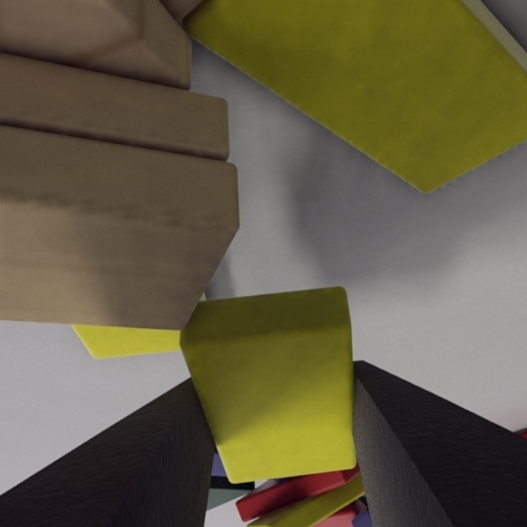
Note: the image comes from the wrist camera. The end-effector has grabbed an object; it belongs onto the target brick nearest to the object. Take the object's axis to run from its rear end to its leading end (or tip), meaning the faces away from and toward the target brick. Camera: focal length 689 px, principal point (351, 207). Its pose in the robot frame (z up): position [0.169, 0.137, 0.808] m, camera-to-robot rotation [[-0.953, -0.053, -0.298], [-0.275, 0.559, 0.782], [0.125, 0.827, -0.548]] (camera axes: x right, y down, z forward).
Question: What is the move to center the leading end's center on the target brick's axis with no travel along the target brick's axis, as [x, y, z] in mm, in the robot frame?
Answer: [22.7, 4.5, 0.0]
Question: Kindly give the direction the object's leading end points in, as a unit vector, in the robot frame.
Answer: [-0.05, 0.17, -0.98]
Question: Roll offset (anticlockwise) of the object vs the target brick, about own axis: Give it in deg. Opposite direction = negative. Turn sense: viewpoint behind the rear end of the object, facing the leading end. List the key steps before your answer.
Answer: Across its leading end, its midline runs from (208, 383) to (349, 367)
Matched to the target brick, that would run from (207, 380) to (349, 369)
So it's rolled about 4° anticlockwise
Answer: 4
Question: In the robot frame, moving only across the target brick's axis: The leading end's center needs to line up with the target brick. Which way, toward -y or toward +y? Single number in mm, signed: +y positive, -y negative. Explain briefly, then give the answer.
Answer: Move to the right ≈ -23.1 mm, along [-0.99, -0.10, 0.00]
Move away from the viewer ≈ 2.1 mm, along [-0.10, 0.99, 0.00]
y: -23.1 × -0.1 + 2.1 × 0.99 = 4.4 mm
Answer: 4.4
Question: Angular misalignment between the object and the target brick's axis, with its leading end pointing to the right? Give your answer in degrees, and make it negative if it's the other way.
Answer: 2
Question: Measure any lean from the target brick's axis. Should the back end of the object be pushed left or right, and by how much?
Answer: Right, 2°
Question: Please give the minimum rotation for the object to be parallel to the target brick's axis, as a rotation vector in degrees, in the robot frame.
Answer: [-10, -3, 0]
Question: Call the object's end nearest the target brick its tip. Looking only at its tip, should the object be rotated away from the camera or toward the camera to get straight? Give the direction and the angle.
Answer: Toward the camera, 10°
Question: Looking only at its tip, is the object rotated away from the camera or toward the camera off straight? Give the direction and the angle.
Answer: Away from the camera, 10°
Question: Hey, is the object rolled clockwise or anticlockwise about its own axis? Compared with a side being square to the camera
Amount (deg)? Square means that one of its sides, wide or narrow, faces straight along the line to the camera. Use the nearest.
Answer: 4° anticlockwise
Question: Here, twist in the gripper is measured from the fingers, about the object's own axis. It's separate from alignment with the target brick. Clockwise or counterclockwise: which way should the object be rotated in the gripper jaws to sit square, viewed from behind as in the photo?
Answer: Clockwise
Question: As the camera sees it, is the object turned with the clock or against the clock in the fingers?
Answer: against
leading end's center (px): (279, 375)
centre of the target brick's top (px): (125, 304)
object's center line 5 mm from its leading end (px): (281, 405)
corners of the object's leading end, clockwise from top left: (180, 299), (346, 281), (352, 430), (229, 445)
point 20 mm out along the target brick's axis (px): (117, 432)
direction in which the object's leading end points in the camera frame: [-0.12, -0.72, 0.69]
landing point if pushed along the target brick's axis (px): (273, 293)
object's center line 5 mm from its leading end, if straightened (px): (281, 407)
